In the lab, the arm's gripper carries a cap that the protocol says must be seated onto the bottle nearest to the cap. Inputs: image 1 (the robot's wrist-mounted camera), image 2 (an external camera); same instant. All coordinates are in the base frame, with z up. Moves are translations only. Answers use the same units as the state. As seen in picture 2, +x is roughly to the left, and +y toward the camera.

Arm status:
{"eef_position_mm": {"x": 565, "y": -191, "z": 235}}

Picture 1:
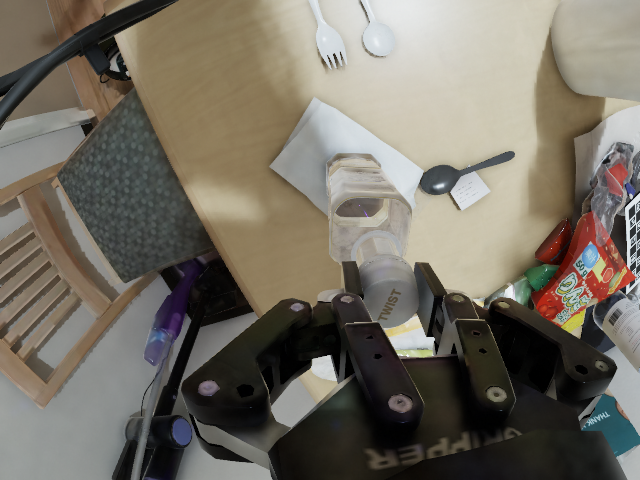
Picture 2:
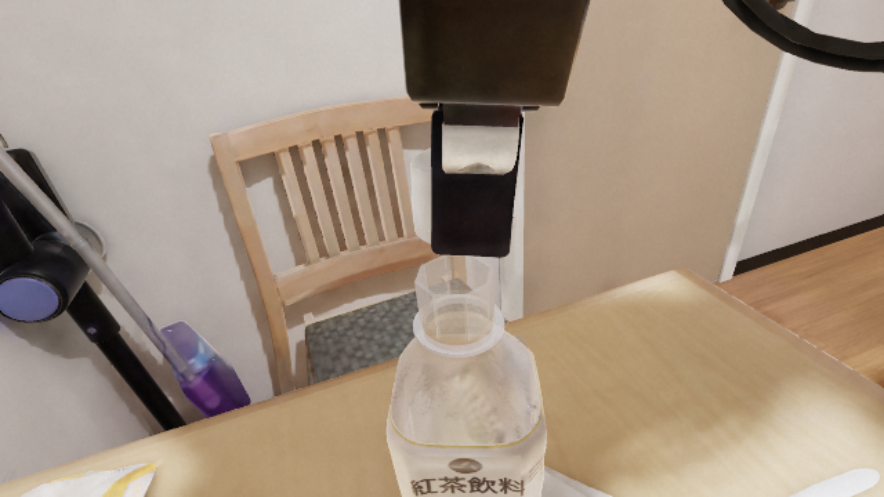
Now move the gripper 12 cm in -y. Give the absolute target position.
{"x": 565, "y": -311, "z": 235}
